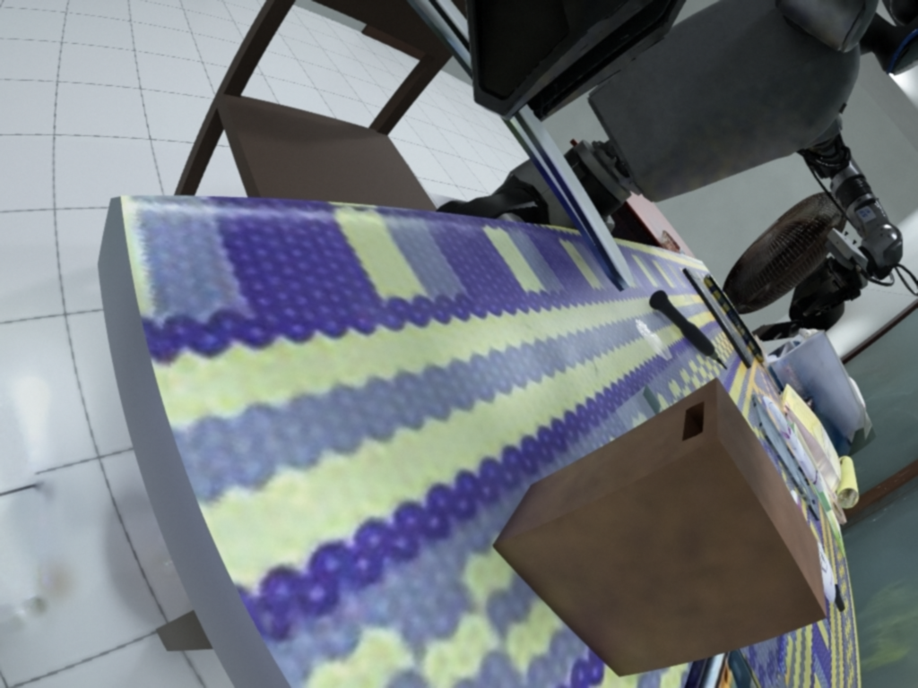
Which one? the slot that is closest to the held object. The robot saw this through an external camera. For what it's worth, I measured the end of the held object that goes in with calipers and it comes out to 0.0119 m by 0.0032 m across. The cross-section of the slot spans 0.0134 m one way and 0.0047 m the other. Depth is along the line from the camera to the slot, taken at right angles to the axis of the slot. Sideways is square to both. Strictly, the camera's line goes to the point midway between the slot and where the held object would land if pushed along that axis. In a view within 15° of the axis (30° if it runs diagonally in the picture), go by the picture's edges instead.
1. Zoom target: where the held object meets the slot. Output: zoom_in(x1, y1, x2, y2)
zoom_in(310, 50, 750, 490)
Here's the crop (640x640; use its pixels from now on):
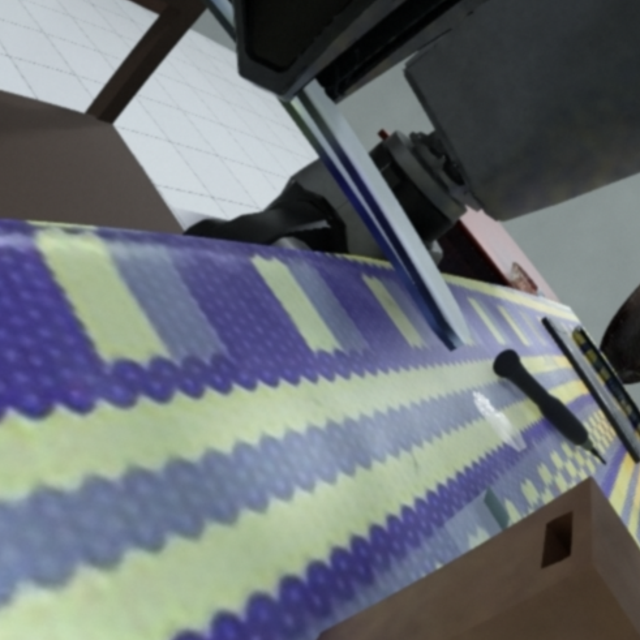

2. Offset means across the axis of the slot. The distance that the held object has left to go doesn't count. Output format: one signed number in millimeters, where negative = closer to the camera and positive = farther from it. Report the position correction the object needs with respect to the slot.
8.0

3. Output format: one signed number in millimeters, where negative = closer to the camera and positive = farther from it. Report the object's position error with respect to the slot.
-8.0

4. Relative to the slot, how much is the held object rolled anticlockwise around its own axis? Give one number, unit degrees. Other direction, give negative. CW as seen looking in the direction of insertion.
2

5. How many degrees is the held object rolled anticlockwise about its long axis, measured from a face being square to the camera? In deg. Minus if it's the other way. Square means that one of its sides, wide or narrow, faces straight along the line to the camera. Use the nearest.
-12

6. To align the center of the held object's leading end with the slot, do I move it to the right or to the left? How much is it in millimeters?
4.9 mm left

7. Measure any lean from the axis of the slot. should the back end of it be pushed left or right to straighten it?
left

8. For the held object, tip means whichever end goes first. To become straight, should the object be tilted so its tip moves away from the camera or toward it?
It should be tilted so its tip moves toward the camera.

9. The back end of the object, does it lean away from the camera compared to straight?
No

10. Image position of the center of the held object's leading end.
(461, 343)

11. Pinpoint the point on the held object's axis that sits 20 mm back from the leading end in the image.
(368, 191)

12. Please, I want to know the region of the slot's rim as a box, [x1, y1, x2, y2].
[541, 511, 572, 568]

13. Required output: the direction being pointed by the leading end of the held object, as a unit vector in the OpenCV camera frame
[0.53, 0.85, 0.06]

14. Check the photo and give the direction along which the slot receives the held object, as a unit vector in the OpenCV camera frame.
[0.64, 0.77, -0.05]

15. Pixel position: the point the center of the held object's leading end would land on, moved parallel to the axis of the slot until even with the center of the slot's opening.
(602, 535)

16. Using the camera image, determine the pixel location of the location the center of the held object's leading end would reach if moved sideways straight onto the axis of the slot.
(426, 364)
